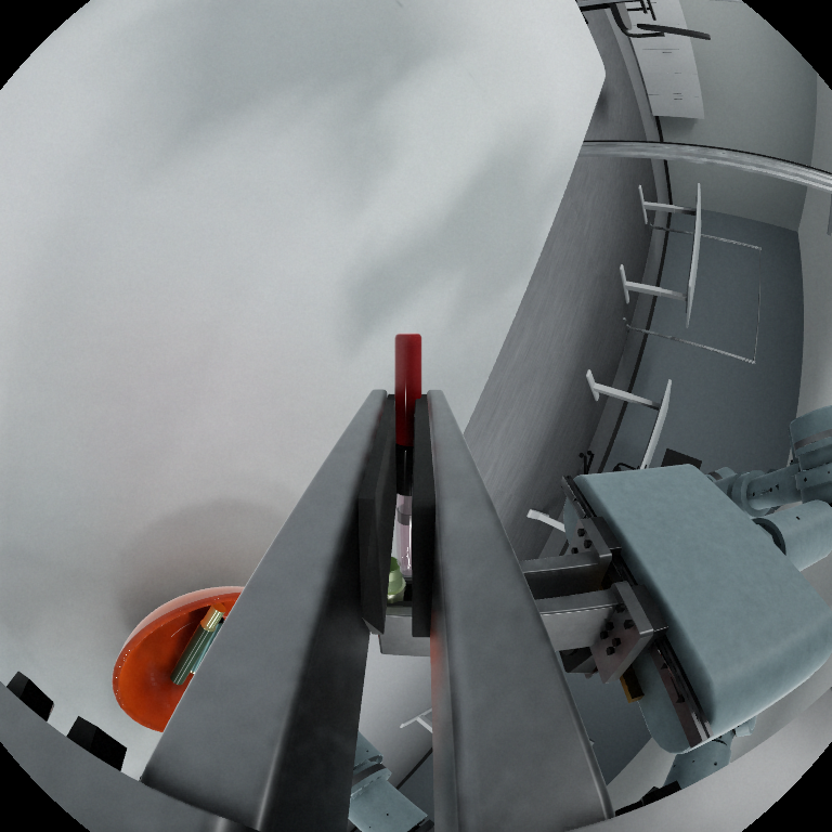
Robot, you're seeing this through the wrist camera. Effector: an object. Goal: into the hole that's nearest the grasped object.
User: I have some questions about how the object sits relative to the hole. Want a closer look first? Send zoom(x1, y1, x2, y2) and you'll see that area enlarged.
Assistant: zoom(290, 470, 470, 650)
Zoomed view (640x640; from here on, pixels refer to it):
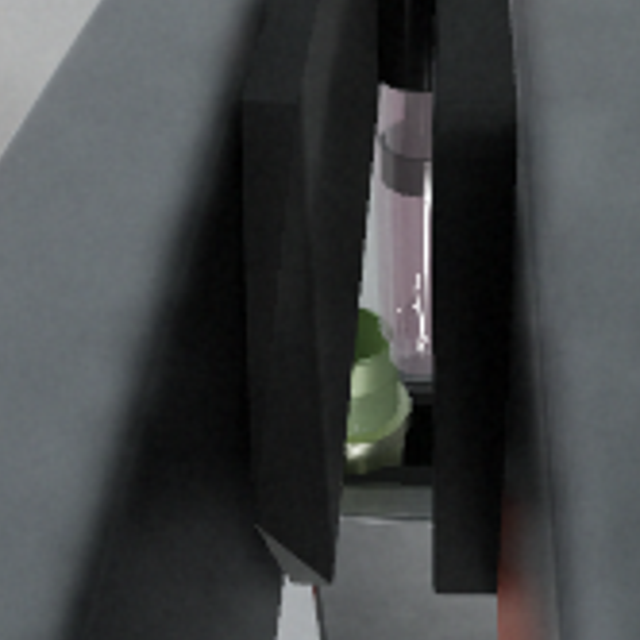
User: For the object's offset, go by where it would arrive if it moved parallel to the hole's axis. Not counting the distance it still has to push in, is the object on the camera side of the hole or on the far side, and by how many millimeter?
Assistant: On the camera side, 8.2 mm.
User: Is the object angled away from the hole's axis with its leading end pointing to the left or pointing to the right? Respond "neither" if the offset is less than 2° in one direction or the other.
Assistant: neither
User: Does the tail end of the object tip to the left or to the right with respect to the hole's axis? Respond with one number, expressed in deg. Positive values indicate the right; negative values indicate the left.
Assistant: 0
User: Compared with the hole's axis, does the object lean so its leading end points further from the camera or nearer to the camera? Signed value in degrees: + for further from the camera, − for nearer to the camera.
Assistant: -5
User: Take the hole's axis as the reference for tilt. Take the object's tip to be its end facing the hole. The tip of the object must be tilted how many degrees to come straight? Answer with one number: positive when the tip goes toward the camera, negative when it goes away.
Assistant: -5°
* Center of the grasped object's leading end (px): [422, 355]
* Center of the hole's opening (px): [350, 334]
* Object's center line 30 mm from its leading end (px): [420, 62]
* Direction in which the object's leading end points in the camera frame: [0.00, 0.95, 0.31]
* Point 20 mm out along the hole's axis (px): [343, 176]
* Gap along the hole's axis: 5.8 mm
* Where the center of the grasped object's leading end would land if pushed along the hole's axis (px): [422, 396]
